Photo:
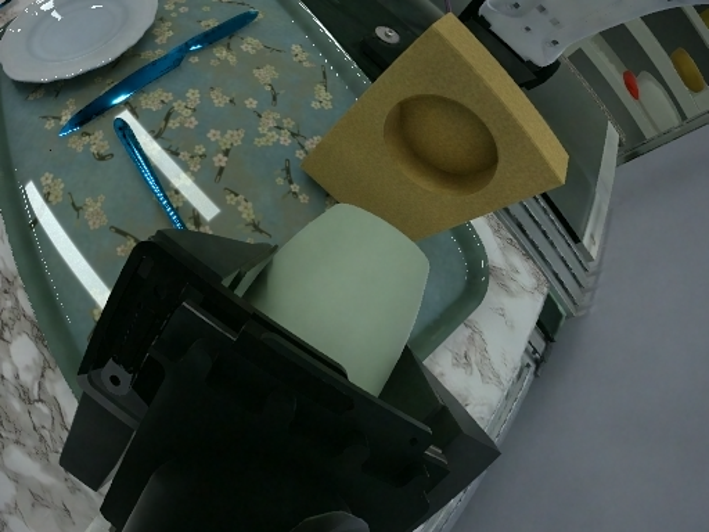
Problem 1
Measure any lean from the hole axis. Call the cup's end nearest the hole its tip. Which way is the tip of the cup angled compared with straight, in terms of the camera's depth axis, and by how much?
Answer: Toward the camera, 19°
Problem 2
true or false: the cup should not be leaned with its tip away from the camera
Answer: false
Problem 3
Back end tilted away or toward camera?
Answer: away
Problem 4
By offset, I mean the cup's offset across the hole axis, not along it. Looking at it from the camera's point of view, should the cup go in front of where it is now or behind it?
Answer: front
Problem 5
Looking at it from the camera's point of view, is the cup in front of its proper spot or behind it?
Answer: behind
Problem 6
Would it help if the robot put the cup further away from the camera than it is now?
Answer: No
